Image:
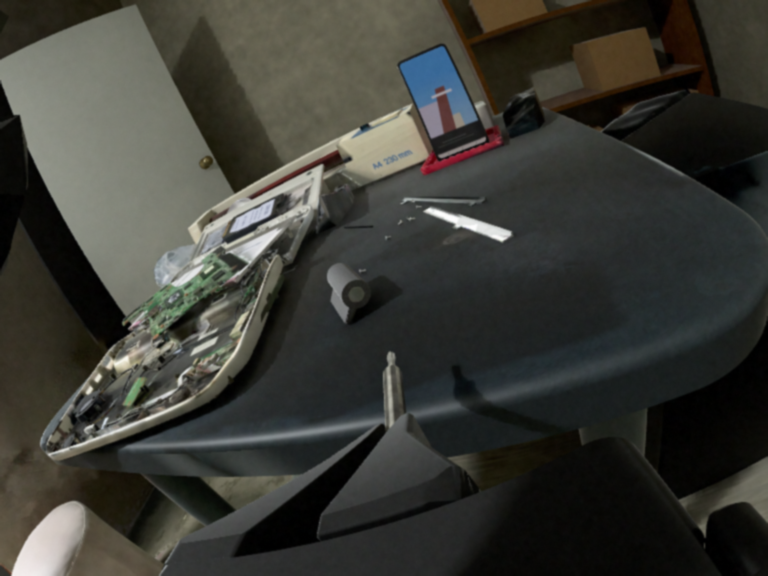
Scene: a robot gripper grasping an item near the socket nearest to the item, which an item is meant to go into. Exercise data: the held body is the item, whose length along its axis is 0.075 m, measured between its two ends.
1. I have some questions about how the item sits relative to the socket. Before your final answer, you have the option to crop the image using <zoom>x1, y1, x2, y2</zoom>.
<zoom>270, 240, 460, 430</zoom>
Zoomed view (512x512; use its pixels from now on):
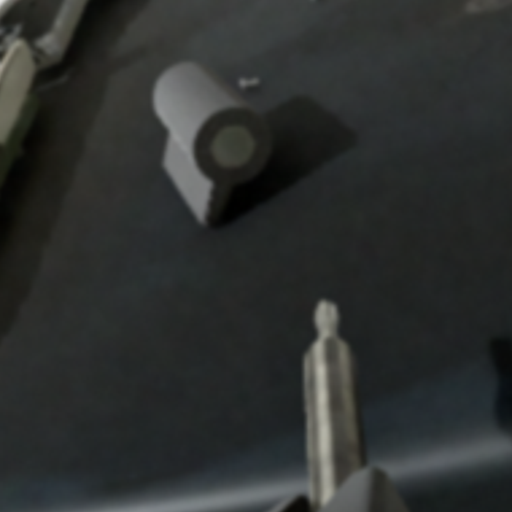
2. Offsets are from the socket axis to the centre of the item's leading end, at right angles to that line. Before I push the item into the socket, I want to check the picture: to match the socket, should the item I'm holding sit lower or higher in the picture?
lower
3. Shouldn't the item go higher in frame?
No
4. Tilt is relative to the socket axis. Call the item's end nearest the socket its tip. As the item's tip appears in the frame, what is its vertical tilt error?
Tip tilted up
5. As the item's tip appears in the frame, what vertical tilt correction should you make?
Tip tilted down
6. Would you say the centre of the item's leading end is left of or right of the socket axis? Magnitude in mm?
left, 9 mm
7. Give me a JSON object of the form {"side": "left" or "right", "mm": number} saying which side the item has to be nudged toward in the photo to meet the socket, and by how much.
{"side": "right", "mm": 9}
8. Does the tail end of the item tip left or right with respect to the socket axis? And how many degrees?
left, 17°
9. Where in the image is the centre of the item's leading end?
(325, 303)
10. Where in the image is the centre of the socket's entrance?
(232, 146)
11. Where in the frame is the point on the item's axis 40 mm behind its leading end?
(339, 475)
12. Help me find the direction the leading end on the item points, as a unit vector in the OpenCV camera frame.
[-0.03, -0.38, 0.93]
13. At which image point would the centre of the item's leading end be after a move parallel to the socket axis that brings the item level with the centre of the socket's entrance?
(193, 138)
